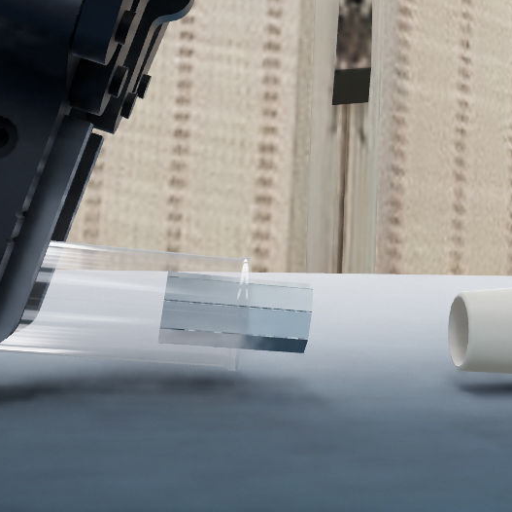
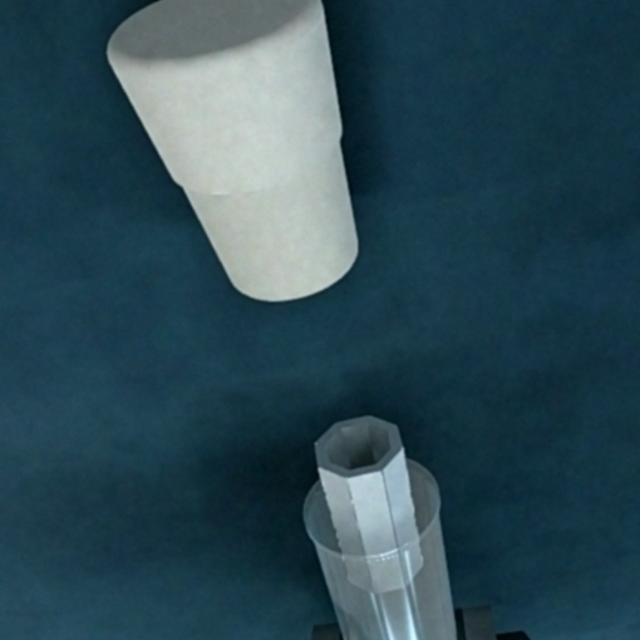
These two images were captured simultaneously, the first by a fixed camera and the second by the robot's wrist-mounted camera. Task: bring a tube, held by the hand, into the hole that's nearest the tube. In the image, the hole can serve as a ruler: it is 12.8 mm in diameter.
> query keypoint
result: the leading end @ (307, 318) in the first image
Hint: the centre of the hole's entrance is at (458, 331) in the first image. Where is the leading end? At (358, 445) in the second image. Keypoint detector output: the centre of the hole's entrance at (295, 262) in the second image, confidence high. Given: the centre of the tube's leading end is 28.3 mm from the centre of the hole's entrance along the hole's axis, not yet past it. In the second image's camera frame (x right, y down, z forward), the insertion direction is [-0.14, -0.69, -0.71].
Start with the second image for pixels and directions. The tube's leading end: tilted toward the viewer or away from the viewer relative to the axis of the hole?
away
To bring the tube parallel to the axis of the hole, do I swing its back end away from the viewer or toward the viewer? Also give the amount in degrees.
4° away
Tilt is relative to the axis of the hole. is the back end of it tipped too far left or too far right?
left
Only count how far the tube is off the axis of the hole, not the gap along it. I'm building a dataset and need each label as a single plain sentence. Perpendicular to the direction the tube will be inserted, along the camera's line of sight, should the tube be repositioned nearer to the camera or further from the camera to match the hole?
It should be repositioned further from the camera.
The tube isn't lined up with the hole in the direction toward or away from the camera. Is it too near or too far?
Too near
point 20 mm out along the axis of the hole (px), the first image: (352, 332)
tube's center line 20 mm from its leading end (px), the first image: (189, 308)
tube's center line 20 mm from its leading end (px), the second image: (380, 542)
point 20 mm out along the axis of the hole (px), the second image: (338, 389)
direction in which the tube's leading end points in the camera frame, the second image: [-0.09, -0.75, -0.65]
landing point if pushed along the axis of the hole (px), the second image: (300, 275)
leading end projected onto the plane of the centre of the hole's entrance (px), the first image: (459, 317)
